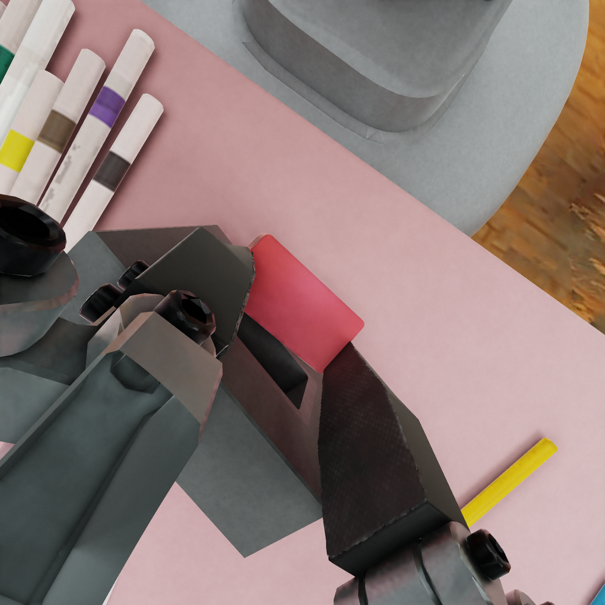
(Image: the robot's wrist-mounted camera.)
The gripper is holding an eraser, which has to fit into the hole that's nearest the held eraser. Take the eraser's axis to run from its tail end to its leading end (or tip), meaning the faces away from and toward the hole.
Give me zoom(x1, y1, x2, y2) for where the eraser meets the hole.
zoom(60, 180, 350, 470)
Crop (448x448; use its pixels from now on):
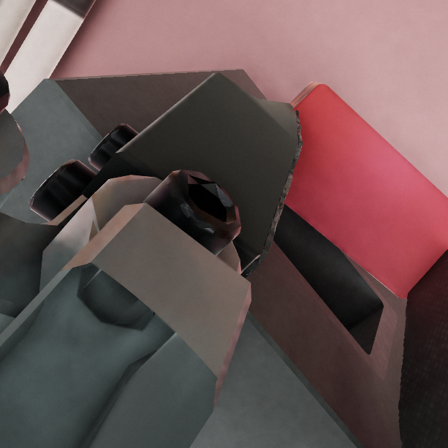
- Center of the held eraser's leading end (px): (321, 227)
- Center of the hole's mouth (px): (306, 241)
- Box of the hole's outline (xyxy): [207, 141, 384, 357]
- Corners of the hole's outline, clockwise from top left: (207, 160), (252, 141), (384, 304), (369, 357)
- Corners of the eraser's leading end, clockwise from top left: (240, 153), (385, 273), (404, 303), (237, 167)
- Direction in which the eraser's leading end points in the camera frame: [-0.67, 0.74, 0.02]
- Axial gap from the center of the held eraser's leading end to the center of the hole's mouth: 4 mm
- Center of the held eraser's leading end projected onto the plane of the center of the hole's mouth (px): (304, 239)
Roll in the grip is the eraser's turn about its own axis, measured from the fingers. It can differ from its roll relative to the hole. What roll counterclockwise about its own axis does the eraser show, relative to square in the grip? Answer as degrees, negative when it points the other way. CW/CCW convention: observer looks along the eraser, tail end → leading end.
-0.3
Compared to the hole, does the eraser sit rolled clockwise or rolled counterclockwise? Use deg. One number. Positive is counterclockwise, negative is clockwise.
13.0
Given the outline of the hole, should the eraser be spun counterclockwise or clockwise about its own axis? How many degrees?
13.0 degrees clockwise
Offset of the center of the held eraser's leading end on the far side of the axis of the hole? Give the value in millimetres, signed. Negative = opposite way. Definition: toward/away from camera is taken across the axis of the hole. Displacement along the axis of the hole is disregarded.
0
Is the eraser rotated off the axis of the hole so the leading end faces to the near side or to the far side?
Near side
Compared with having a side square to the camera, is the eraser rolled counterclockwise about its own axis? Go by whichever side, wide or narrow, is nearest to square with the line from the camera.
Yes
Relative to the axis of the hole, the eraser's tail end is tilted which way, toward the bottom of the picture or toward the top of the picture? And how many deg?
11.3 degrees up
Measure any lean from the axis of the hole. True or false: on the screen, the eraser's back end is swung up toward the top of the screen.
True
